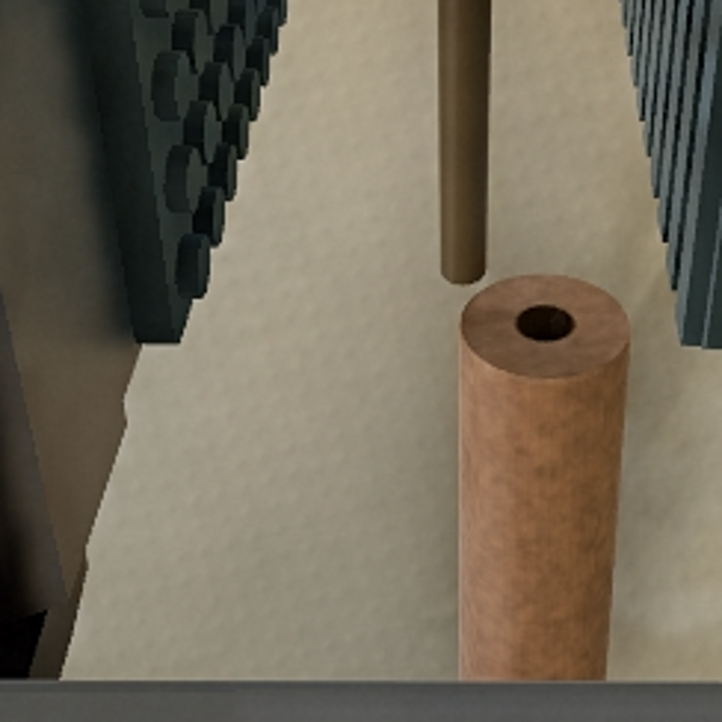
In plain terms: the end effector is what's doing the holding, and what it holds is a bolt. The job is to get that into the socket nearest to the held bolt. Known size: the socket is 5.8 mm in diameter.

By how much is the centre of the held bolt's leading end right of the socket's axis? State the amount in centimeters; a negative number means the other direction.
-0.8
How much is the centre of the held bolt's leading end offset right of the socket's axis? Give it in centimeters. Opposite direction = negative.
-0.8
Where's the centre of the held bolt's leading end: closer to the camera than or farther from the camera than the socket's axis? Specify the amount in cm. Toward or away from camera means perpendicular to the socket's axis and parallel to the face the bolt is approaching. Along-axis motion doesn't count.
0.2 cm farther
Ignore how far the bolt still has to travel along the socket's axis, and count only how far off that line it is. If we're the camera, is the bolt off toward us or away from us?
away from us
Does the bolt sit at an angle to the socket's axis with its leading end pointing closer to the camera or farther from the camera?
Farther
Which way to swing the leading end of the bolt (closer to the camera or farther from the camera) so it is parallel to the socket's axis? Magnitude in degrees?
9° closer
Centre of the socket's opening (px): (544, 323)
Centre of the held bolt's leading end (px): (463, 271)
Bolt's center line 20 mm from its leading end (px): (463, 115)
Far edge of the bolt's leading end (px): (464, 255)
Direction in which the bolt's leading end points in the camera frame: [-0.03, 0.81, 0.59]
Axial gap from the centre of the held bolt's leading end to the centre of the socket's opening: 0.5 cm
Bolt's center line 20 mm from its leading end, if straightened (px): (463, 98)
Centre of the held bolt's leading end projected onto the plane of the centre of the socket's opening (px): (463, 309)
